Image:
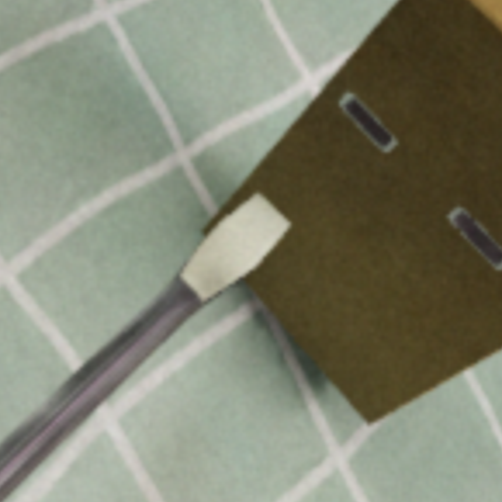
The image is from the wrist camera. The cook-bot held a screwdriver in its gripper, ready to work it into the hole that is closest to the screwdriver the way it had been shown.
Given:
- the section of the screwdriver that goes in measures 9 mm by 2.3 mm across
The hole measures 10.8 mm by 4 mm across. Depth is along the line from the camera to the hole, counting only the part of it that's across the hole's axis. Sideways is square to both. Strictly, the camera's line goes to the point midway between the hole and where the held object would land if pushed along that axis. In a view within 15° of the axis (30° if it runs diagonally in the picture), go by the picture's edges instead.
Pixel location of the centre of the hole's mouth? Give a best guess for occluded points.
(367, 122)
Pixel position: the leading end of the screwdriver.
(273, 209)
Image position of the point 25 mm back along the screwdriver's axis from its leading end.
(189, 290)
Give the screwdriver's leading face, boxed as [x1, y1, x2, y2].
[255, 192, 291, 227]
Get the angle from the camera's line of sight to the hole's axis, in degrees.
46
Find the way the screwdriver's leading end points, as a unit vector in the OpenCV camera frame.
[0.64, -0.40, 0.66]
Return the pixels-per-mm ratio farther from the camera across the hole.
3.8
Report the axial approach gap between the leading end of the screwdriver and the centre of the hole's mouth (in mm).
27.3
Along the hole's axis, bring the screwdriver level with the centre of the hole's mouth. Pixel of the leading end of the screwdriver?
(365, 136)
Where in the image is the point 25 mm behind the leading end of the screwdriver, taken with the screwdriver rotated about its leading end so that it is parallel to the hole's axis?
(174, 288)
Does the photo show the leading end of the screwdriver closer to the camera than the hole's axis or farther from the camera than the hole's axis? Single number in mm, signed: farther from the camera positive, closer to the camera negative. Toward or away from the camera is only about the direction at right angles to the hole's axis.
+2.9
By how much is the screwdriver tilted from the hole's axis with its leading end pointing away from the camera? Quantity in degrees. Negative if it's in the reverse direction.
+6
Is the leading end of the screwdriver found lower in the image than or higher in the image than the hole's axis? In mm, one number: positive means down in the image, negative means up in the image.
+1.7
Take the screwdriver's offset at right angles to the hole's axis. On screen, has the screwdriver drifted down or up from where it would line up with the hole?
Down
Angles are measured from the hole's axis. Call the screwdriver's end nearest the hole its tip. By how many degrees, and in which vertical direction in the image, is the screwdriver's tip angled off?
4° up
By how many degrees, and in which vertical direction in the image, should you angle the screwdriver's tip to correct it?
4° down
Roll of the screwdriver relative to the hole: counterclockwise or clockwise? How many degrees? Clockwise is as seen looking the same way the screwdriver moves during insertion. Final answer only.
2° counterclockwise
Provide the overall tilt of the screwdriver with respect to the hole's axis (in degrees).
7
